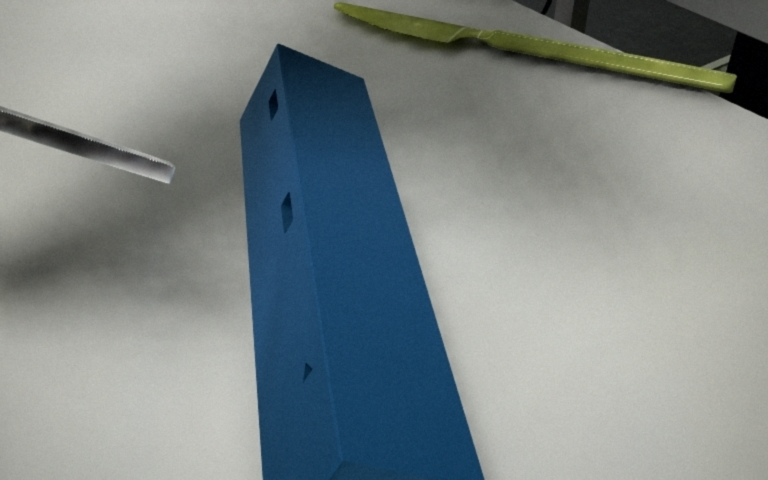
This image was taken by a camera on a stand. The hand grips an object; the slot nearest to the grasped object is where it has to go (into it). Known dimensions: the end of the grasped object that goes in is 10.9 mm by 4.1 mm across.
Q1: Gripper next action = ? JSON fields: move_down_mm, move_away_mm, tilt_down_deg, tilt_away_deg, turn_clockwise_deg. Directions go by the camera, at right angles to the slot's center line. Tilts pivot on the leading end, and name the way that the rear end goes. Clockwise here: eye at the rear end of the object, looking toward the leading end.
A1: {"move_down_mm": 0.3, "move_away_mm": 0.3, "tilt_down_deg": 0, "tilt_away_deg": -1, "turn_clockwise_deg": 27}

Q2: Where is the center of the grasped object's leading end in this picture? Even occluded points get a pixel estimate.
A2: (171, 173)

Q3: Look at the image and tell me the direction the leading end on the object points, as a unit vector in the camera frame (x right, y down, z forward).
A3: [0.87, 0.28, 0.39]

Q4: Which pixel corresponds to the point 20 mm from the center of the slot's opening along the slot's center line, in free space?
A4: (205, 185)

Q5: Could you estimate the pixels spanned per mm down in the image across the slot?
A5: 4.3

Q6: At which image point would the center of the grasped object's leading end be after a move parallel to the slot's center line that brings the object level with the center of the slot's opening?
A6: (287, 211)

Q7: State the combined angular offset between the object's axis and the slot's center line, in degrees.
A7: 1°
